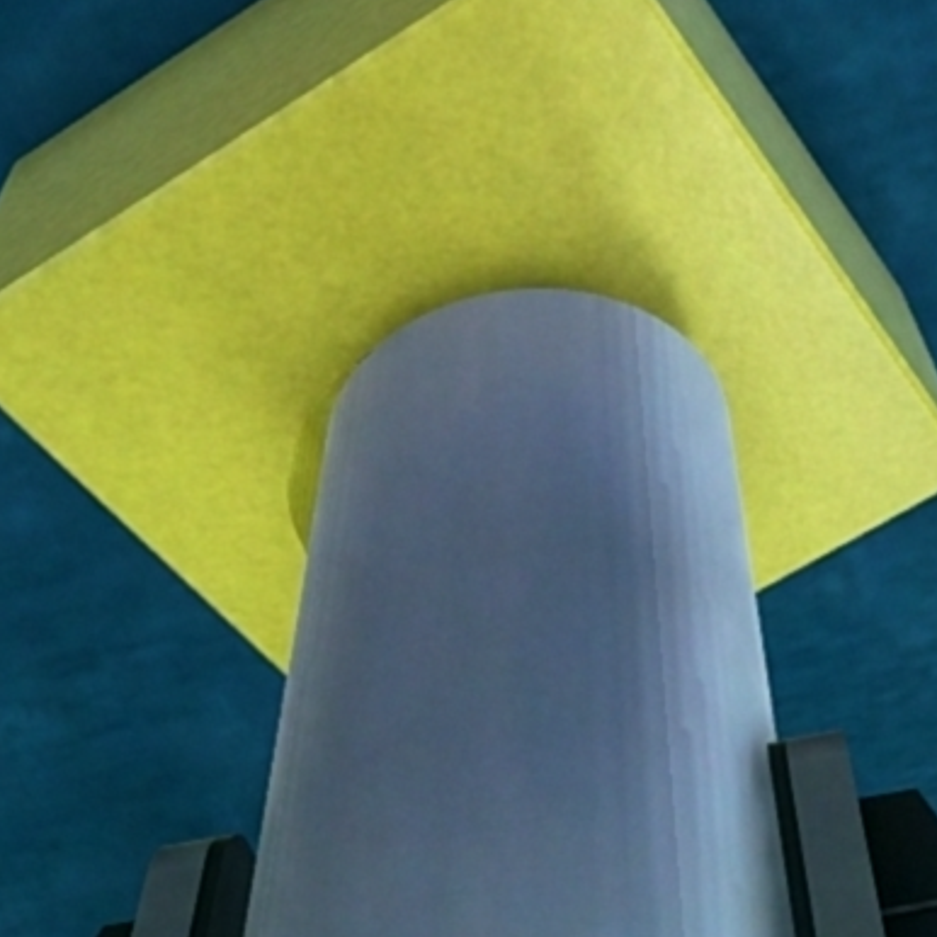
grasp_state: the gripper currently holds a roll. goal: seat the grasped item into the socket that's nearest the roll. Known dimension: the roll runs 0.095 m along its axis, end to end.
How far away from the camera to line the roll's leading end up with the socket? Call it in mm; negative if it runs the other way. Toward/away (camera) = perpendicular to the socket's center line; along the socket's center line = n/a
13.4
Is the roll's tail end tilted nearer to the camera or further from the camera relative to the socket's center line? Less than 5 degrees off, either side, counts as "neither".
neither
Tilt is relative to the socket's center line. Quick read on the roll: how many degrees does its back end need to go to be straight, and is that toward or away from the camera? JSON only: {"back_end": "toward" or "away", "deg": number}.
{"back_end": "toward", "deg": 4}
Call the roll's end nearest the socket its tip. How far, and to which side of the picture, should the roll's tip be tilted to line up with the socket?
3° to the left
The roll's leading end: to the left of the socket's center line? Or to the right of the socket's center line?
right
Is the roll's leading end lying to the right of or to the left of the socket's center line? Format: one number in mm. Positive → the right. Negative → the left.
4.4
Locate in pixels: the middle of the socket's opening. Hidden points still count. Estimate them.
[494, 481]
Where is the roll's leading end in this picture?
[528, 447]
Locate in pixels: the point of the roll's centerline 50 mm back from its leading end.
[525, 814]
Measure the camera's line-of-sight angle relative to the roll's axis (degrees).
41 degrees
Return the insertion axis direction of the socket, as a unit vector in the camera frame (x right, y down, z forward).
[-0.10, -0.46, 0.88]
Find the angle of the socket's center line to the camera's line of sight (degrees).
38 degrees
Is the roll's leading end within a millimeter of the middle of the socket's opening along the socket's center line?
no
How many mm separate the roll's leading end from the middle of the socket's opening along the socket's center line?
11.1 mm
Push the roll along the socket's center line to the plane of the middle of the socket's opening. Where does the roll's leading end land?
[525, 392]
